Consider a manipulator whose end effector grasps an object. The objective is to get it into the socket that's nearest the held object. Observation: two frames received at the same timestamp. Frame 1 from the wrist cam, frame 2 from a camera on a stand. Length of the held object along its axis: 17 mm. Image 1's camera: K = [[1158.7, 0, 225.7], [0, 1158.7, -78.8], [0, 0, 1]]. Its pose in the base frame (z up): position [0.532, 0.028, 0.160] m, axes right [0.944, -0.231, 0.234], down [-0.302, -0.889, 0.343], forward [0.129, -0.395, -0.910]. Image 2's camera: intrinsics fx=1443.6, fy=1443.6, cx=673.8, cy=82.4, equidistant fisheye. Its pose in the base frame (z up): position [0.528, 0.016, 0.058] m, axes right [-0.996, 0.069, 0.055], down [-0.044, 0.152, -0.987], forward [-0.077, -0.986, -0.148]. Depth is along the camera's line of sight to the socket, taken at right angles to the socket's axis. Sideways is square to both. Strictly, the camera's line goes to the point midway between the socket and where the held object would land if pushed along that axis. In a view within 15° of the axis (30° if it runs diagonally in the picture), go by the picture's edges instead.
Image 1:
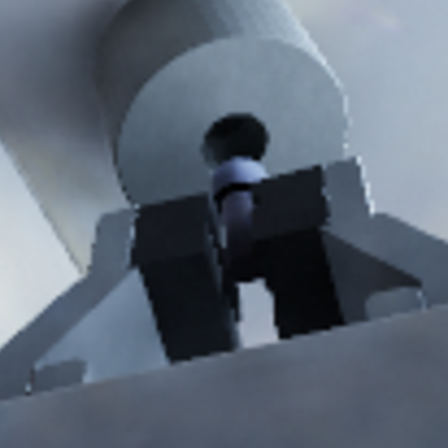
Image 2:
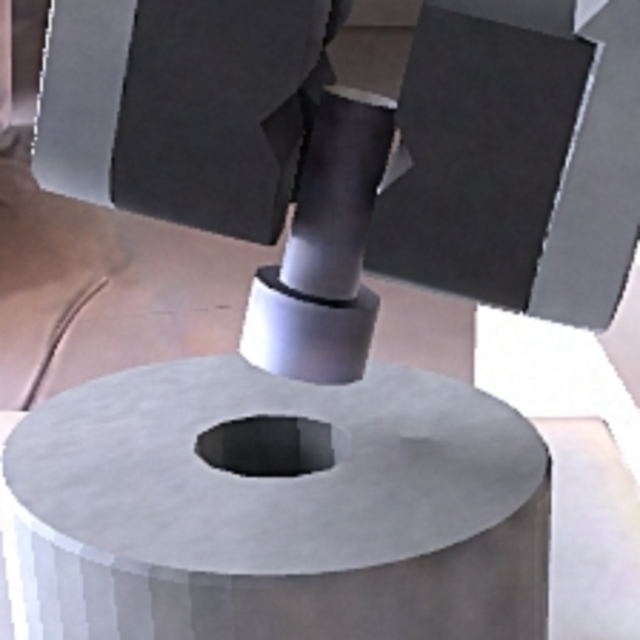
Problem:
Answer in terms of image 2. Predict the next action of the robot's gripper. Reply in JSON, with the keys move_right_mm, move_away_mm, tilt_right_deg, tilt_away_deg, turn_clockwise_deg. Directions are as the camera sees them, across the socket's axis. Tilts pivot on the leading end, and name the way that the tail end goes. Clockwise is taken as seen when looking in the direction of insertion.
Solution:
{"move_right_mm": -1.9, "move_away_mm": -2.6, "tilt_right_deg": -13, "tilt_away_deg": -1, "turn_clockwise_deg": 0}
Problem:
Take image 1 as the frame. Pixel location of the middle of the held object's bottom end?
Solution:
(238, 181)
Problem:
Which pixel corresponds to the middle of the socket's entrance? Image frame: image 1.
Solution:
(235, 143)
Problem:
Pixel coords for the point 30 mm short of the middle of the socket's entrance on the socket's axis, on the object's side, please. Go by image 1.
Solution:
(296, 276)
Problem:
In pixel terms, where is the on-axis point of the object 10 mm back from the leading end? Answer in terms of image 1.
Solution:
(243, 231)
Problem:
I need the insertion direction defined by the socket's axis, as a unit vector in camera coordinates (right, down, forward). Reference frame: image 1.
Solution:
[-0.23, -0.34, 0.91]
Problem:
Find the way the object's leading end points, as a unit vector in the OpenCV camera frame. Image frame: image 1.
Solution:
[-0.04, -0.45, 0.89]
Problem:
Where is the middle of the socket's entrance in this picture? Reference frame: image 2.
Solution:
(273, 445)
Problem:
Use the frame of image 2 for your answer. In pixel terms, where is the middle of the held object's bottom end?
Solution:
(301, 360)
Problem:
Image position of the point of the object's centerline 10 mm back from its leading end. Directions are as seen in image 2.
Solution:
(336, 205)
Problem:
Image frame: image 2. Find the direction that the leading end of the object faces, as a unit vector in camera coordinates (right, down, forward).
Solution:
[-0.26, 0.96, 0.07]
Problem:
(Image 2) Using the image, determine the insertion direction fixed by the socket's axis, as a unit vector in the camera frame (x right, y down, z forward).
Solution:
[-0.06, 0.99, 0.15]
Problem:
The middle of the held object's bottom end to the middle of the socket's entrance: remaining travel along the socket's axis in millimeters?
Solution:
4.6 mm
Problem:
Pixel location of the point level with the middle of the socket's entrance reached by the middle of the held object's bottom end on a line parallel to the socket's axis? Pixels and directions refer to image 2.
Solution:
(303, 428)
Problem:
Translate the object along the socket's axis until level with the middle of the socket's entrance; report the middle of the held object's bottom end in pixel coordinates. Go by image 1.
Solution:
(231, 163)
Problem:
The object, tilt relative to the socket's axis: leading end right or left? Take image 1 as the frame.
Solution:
right
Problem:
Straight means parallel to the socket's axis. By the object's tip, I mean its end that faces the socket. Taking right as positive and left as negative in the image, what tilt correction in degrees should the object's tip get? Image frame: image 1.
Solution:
-12.4°
